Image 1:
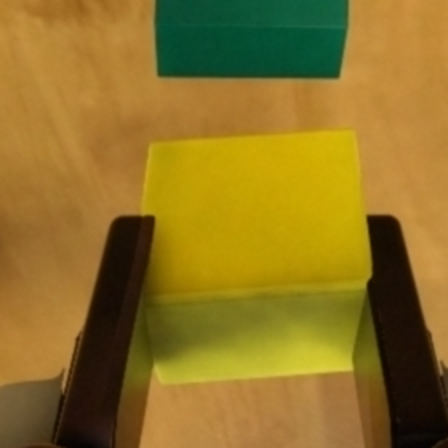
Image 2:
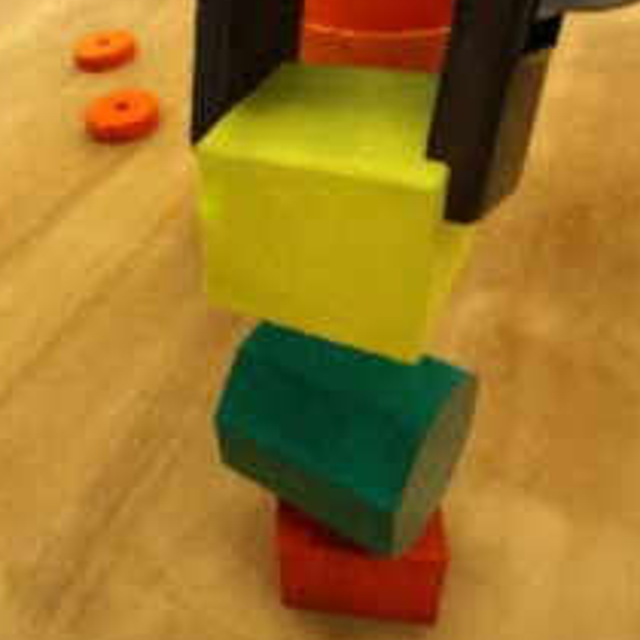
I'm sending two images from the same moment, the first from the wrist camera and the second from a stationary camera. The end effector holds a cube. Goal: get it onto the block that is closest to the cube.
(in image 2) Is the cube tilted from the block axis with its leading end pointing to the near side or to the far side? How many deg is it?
0°
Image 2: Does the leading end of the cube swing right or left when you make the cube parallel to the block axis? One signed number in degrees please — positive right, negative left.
0
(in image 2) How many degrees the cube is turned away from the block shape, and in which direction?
8° counterclockwise
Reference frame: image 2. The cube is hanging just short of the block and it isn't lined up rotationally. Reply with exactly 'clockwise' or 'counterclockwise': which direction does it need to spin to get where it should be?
clockwise
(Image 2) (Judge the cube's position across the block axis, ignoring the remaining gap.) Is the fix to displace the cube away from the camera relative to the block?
Yes
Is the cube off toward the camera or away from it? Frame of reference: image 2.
toward
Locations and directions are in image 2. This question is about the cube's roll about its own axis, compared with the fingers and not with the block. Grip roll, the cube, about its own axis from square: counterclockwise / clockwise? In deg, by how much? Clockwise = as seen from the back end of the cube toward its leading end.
6° counterclockwise
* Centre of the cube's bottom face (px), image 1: [259, 177]
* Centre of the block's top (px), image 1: [250, 53]
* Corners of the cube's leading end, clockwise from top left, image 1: [150, 133], [353, 119], [354, 215], [176, 228]
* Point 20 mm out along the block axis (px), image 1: [250, 138]
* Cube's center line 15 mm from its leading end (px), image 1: [259, 259]
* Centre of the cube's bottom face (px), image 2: [339, 273]
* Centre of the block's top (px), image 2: [344, 356]
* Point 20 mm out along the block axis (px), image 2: [343, 278]
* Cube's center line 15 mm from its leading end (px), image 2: [337, 200]
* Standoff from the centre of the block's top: 25 mm
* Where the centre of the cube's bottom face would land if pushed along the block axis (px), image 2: [341, 375]
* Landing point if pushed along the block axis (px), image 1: [258, 67]
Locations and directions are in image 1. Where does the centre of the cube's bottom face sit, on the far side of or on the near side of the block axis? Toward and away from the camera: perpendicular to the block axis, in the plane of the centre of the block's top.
Far side
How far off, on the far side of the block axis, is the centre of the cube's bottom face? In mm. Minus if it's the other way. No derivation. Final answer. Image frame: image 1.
4
